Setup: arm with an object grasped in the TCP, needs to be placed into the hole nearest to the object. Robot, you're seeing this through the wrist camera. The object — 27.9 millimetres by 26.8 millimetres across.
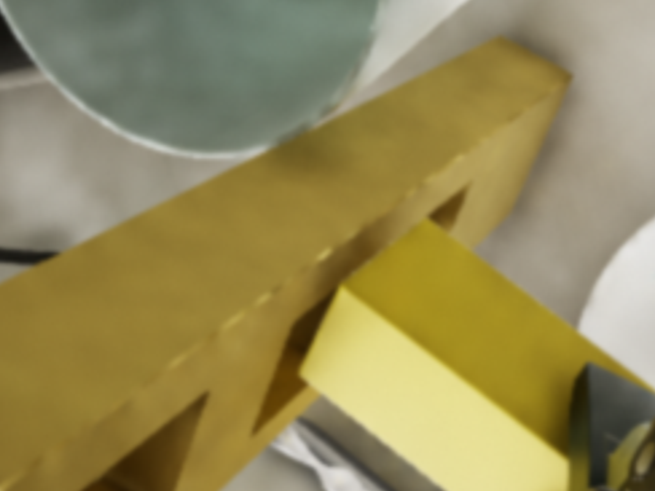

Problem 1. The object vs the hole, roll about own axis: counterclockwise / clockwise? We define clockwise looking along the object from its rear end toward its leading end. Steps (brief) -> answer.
Across its leading end, its midline runs from (316, 330) to (402, 259)
Matched to the hole, that would run from (320, 321) to (398, 267)
So it's rolled about 9° counterclockwise
So: Counterclockwise

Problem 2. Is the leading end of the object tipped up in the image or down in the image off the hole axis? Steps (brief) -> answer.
Leading end at (361, 292)
30 mm back along its center line: (486, 388)
If it were straight, that would be at (498, 371)
The difference has a component of 20.9 px down in the image
At about 5.47 px/mm, that's 20.9 / 5.47 = 3.8 mm
Its rear end leans asin(3.8 / 30) = 7° that way, so its leading end points up in the image
So: Up

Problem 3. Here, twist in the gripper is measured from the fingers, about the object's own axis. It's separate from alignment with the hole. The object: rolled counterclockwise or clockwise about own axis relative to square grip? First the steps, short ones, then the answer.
Across its leading end, its midline runs from (316, 330) to (402, 259)
Square in the fingers, that would run from (323, 316) to (395, 271)
So it's rolled about 14° counterclockwise
So: Counterclockwise

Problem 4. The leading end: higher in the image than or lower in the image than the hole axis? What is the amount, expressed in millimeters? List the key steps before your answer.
Leading end at (361, 292), hole at (313, 346)
Gap along the axis ≈ 3.5 mm
Pushed straight in, it lands at (346, 283)
Its miss has a component of 70.9 px up in the image
Scale that way ≈ 5.39 px/mm
Offset = 70.9 / 5.39 = 13.2 mm
So: 13.2 mm higher

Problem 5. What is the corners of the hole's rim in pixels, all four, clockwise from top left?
(293, 322), (372, 258), (329, 366), (248, 440)

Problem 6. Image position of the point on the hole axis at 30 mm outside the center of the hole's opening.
(447, 425)

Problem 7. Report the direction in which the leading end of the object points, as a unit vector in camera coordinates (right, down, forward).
[-0.80, -0.59, 0.11]

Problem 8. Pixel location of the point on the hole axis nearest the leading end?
(328, 355)
